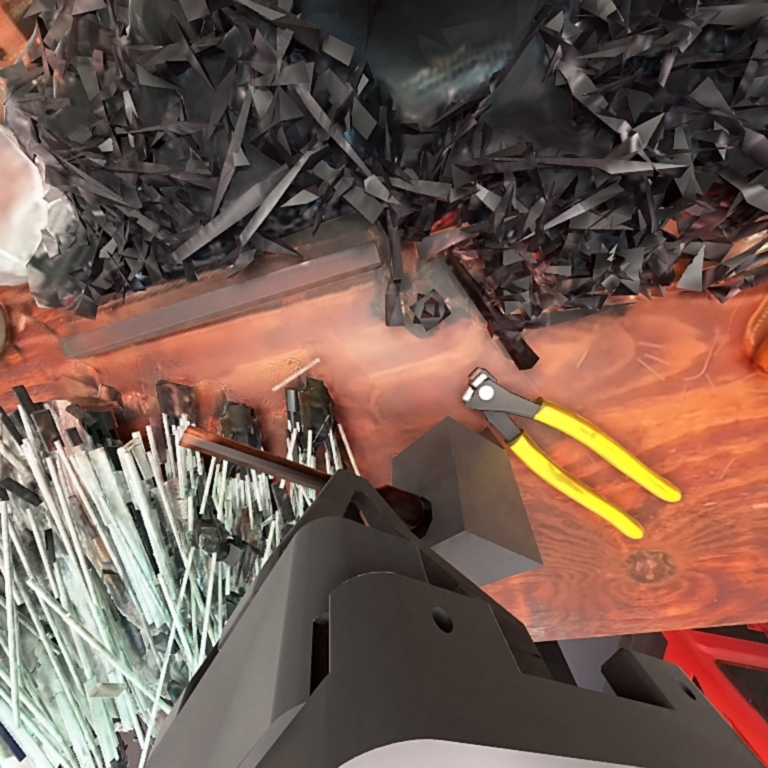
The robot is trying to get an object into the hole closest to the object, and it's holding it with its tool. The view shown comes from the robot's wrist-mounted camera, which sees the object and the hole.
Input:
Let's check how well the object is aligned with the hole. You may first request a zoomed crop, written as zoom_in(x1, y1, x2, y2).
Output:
zoom_in(260, 430, 440, 610)
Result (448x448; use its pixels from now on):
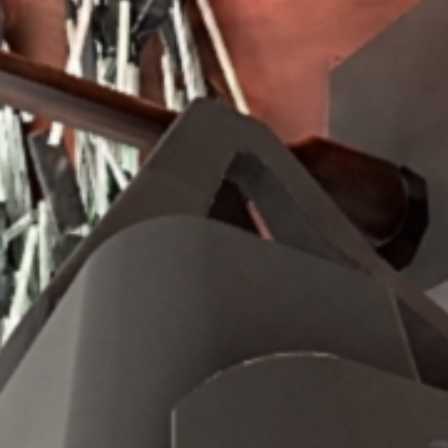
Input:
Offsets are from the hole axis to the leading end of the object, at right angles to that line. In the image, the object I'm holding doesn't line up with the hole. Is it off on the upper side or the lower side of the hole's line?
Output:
upper
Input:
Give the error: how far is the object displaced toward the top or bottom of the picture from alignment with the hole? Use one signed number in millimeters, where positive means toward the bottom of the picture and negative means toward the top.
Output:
-1.8 mm
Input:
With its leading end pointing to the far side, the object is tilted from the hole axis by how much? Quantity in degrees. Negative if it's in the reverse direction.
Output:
-2
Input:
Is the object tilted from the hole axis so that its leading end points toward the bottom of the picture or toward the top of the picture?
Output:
up
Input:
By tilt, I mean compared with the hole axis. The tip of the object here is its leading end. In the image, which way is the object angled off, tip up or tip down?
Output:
Tip up
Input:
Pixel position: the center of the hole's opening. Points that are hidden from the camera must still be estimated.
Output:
[392, 220]
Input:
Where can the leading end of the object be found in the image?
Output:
[388, 207]
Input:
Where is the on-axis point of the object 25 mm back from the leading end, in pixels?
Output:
[275, 169]
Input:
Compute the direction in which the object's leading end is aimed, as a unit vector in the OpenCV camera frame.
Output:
[0.84, 0.42, 0.35]
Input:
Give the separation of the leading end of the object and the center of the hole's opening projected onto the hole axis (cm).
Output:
0.14
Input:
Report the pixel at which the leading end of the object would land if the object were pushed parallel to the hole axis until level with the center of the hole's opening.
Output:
[394, 210]
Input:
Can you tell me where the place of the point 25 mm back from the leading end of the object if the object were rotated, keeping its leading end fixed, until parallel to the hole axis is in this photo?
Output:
[280, 161]
